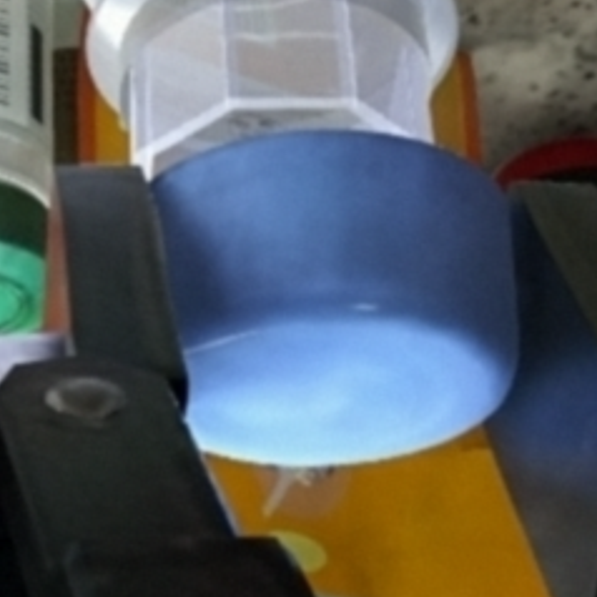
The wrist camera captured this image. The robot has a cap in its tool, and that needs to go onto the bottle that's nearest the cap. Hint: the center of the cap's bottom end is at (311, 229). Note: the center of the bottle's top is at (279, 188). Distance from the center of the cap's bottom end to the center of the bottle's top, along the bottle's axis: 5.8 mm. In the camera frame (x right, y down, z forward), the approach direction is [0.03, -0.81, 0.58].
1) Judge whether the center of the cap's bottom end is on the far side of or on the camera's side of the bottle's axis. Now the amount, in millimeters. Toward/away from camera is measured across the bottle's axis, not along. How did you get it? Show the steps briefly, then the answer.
Leading end at (311, 229), bottle at (279, 188)
Gap along the axis ≈ 5.8 mm
Pushed straight on, it lands at (306, 172)
Its miss has a component of 13.6 px towards the camera
Scale that way ≈ 6.9 px/mm
Offset = 13.6 / 6.9 = 2.0 mm
=> 2.0 mm to the camera's side

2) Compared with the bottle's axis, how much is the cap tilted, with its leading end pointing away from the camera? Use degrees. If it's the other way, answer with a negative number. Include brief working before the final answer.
If it were straight, the cap would be seen about 55° from end-on
It's seen about 61° from end-on
Its rear end leans 61 - 55 = 6° away from the camera, so its leading end points towards the camera
=> -6

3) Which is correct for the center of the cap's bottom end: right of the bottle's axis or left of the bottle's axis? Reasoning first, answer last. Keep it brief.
Leading end at (311, 229), bottle at (279, 188)
Gap along the axis ≈ 5.8 mm
Pushed straight on, it lands at (306, 172)
Its miss has a component of 27.9 px right
Scale that way ≈ 11.89 px/mm
Offset = 27.9 / 11.89 = 2.3 mm
=> right

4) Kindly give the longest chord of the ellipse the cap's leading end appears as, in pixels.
392

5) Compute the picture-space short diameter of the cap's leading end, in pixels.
189

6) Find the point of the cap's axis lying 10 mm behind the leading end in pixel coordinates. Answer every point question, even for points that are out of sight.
(318, 337)
